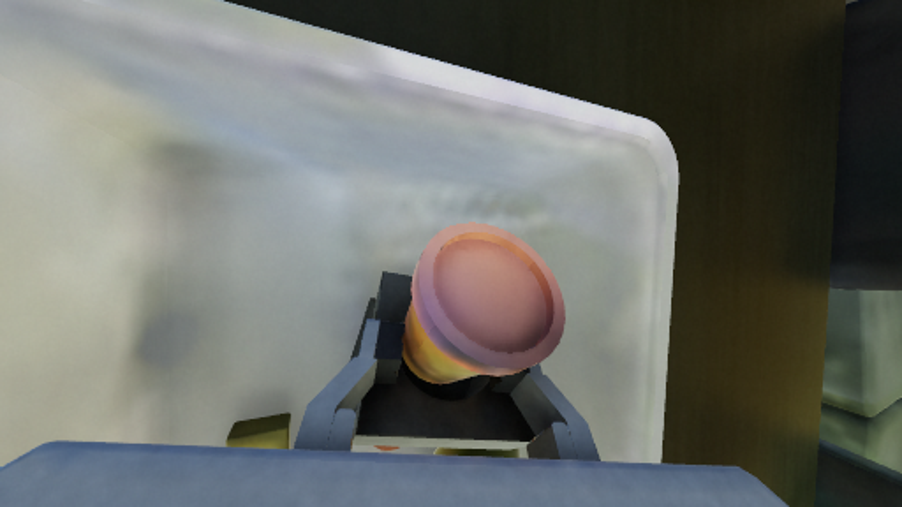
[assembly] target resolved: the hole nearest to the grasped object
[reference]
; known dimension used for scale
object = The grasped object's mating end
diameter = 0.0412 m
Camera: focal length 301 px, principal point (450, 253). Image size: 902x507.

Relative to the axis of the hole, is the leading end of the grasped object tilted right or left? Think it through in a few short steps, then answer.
Leading end at (438, 342)
50 mm back along its center line: (489, 291)
If it were straight, that would be at (480, 286)
The difference has a component of 8.7 px right
At about 2.98 px/mm, that's 8.7 / 2.98 = 2.9 mm
Its rear end leans asin(2.9 / 50) = 3° that way, so its leading end points left
=> left
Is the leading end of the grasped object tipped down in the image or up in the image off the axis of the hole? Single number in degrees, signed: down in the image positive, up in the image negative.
-1
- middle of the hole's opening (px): (448, 343)
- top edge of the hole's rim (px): (449, 297)
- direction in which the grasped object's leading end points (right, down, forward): [-0.35, 0.55, 0.76]
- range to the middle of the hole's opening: 14.1 cm
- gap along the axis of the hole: 1.3 mm
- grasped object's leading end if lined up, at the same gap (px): (449, 342)
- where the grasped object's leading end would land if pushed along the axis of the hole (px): (437, 343)
